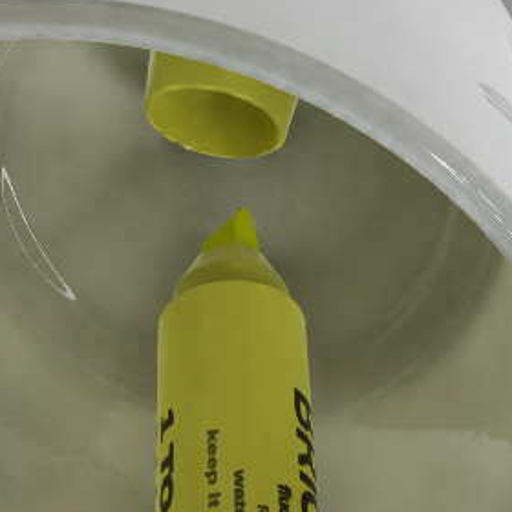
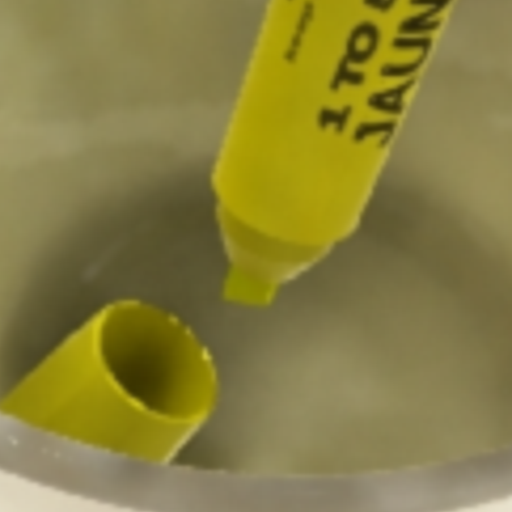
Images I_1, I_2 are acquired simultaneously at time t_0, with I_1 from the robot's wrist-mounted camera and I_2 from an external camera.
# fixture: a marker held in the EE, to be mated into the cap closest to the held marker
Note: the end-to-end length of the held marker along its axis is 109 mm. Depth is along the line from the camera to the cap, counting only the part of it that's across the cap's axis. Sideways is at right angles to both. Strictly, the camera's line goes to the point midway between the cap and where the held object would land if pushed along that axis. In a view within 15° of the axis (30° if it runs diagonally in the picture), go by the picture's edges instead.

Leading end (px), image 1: (232, 215)
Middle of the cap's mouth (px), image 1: (214, 123)
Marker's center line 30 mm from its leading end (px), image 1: (238, 431)
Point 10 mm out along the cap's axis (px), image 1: (196, 203)
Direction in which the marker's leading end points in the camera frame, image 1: [-0.05, -0.81, 0.58]
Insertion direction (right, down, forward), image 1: [0.18, -0.93, 0.33]
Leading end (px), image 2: (239, 304)
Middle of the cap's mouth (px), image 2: (157, 360)
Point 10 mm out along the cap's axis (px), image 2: (211, 307)
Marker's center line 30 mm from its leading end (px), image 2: (323, 84)
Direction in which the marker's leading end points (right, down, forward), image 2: [-0.35, 0.76, 0.55]
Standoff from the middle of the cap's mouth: 7 mm
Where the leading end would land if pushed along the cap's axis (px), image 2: (203, 340)
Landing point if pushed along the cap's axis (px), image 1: (244, 162)
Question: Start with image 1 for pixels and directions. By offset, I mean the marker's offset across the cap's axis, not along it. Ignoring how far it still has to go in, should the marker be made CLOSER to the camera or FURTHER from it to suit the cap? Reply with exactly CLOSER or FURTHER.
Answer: CLOSER
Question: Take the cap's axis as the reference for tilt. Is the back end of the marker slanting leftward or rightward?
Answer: It slants rightward.
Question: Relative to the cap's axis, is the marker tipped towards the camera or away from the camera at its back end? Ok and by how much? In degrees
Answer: Towards, 18°
